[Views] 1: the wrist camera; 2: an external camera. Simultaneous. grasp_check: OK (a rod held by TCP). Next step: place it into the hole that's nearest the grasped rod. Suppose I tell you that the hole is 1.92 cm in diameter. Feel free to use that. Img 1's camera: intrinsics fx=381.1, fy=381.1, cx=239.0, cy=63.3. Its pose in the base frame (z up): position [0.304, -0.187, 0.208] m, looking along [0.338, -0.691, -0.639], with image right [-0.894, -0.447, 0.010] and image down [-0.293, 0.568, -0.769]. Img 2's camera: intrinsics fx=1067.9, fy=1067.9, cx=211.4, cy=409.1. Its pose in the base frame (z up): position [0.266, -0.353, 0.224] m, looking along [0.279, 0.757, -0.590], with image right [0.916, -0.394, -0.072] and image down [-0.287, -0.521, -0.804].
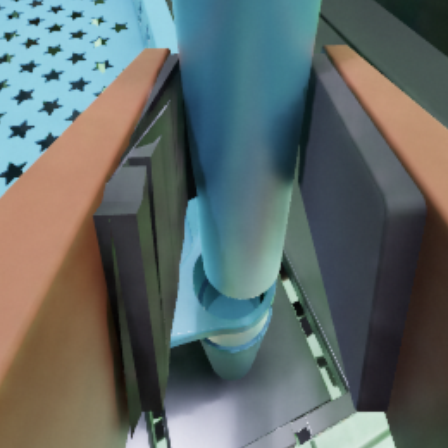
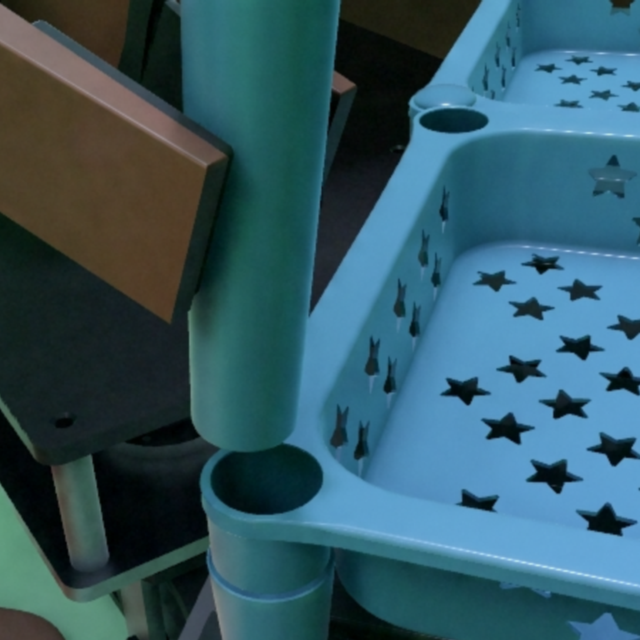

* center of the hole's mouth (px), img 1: [230, 274]
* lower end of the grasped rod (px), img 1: [241, 260]
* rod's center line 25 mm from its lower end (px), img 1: [243, 190]
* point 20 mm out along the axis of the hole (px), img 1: [230, 237]
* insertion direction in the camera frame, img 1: [-0.01, 0.77, 0.64]
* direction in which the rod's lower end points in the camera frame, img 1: [-0.01, 0.83, 0.56]
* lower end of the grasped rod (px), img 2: [244, 420]
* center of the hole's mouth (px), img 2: [266, 476]
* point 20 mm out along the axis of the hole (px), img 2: [261, 381]
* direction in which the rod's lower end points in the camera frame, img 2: [-0.01, 0.77, 0.64]
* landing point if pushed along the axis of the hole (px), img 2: [248, 479]
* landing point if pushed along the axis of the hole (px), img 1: [241, 283]

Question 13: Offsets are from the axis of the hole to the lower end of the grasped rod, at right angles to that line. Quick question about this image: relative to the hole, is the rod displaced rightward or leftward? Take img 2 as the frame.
It's displaced leftward.

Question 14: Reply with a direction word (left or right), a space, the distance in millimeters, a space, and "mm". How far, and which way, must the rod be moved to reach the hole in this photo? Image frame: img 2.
right 3 mm

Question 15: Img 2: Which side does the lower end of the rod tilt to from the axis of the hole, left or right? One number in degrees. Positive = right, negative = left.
-4.6

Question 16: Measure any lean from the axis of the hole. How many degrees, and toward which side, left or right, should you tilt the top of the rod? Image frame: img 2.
4.6 degrees, left

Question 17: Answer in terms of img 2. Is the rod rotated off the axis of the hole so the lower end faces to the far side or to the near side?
far side

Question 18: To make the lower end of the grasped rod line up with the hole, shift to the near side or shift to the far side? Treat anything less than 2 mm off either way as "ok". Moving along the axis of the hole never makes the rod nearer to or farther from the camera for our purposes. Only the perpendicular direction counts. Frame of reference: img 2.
ok

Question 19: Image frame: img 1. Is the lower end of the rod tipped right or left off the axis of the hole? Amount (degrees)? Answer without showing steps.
0.3 degrees right
